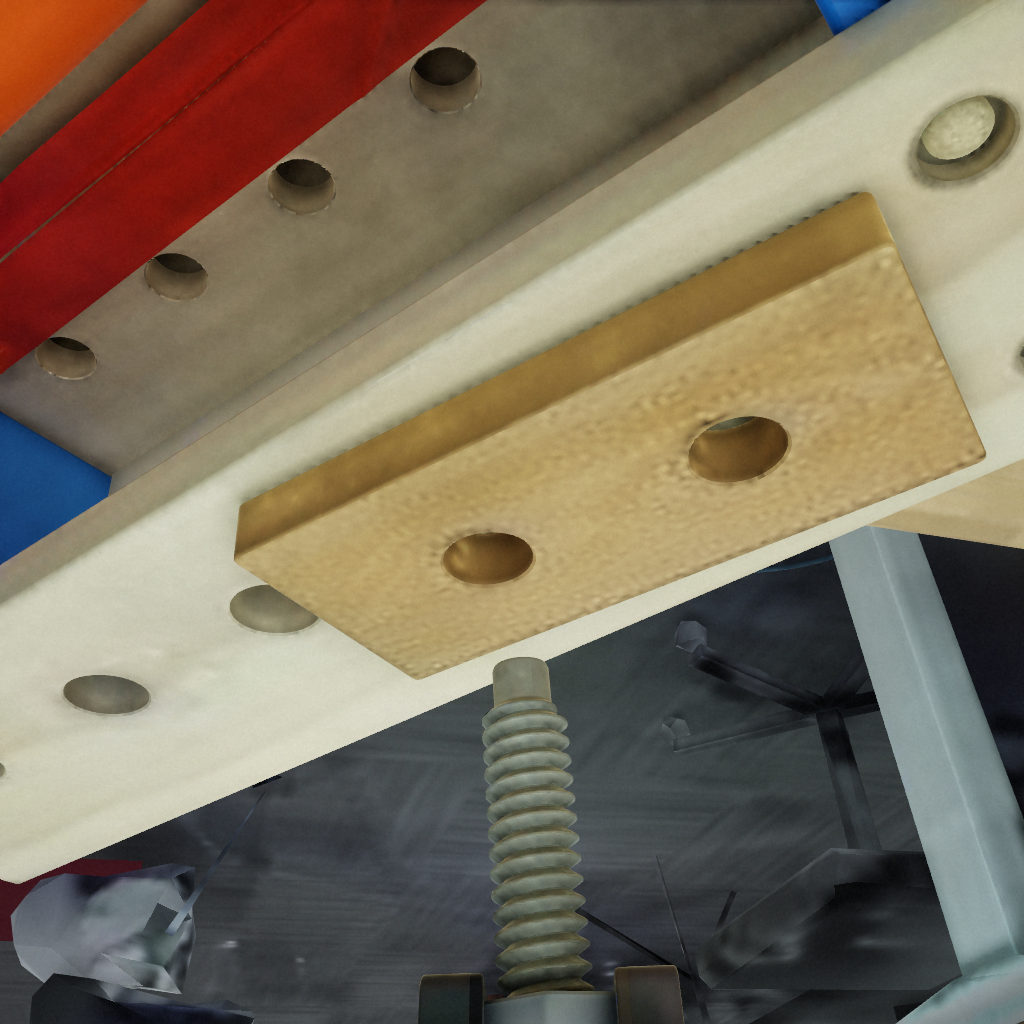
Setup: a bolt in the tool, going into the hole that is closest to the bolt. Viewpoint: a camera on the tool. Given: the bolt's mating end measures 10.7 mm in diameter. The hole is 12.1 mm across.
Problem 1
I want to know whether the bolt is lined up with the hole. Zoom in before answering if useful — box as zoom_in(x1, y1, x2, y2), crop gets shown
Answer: zoom_in(240, 454, 810, 1024)
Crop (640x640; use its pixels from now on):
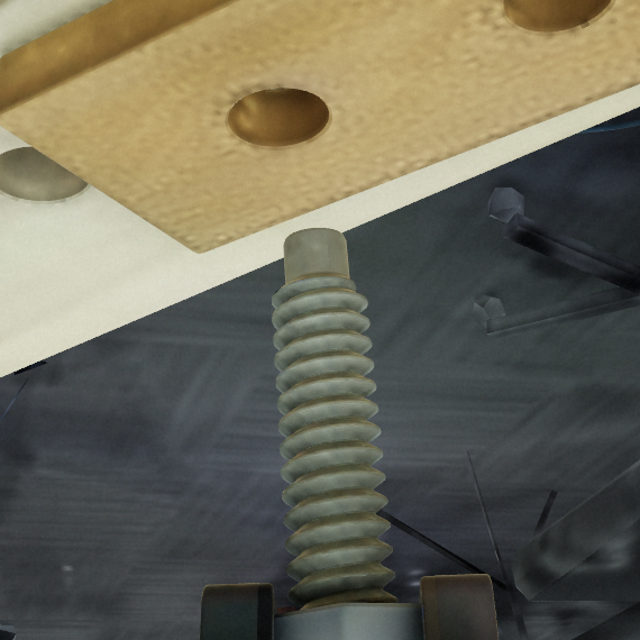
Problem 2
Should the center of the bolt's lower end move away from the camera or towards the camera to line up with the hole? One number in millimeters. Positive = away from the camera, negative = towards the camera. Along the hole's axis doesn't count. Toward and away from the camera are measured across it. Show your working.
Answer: Leading end at (314, 238), hole at (278, 120)
Gap along the axis ≈ 13.2 mm
Pushed straight in, it lands at (306, 145)
Its miss has a component of 27.6 px away from the camera
Scale that way ≈ 4.68 px/mm
Offset = 27.6 / 4.68 = 5.9 mm
Answer: -5.9
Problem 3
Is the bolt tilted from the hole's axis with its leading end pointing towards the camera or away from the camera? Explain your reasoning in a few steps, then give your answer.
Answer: If it were straight, the bolt would be seen about 60° from end-on
It's seen about 66° from end-on
Its tail end leans 66 - 60 = 6° away from the camera, so its leading end points towards the camera
Answer: towards
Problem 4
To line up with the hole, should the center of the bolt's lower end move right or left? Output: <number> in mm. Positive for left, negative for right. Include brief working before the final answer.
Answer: Leading end at (314, 238), hole at (278, 120)
Gap along the axis ≈ 13.2 mm
Pushed straight in, it lands at (306, 145)
Its miss has a component of 25.2 px right
Scale that way ≈ 8.21 px/mm
Offset = 25.2 / 8.21 = 3.1 mm
Answer: 3.1
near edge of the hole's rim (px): (276, 89)
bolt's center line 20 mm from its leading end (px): (327, 408)
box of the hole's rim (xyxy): [228, 89, 329, 148]
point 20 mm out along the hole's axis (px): (289, 268)
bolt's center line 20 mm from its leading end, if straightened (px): (328, 401)
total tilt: 6°
